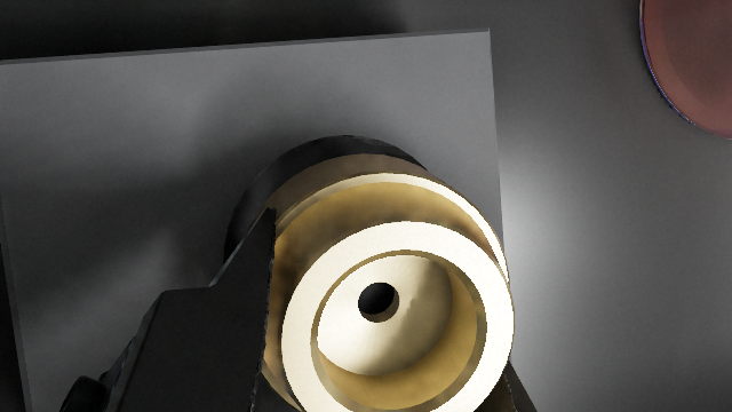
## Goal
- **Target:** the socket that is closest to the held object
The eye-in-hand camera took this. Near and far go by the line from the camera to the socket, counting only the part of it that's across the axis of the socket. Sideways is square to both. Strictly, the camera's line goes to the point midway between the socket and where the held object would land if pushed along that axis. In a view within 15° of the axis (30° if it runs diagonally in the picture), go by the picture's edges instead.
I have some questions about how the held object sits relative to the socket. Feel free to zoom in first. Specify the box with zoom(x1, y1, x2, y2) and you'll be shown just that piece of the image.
zoom(90, 2, 500, 412)
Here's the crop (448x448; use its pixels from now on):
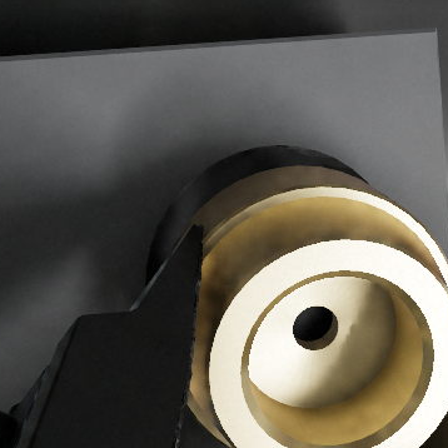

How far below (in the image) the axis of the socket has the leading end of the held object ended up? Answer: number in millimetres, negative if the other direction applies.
1.1

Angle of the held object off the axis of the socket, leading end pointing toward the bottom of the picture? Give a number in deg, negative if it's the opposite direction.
-9

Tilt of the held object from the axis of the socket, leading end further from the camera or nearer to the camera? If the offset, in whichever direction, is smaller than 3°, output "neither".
neither

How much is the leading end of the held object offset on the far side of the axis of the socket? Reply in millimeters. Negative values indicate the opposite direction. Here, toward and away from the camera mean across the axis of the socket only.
1.9

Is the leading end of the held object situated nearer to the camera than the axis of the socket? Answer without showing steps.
No

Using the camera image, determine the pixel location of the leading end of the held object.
[296, 297]

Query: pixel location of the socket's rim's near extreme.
[165, 211]

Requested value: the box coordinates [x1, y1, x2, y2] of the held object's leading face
[160, 164, 424, 421]

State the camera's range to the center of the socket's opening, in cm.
13.9 cm

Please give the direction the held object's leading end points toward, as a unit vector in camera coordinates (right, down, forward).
[-0.20, -0.23, 0.95]

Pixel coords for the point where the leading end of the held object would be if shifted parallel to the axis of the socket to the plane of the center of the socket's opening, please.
[285, 291]

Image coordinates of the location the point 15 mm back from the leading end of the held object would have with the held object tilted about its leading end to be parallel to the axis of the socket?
[329, 317]
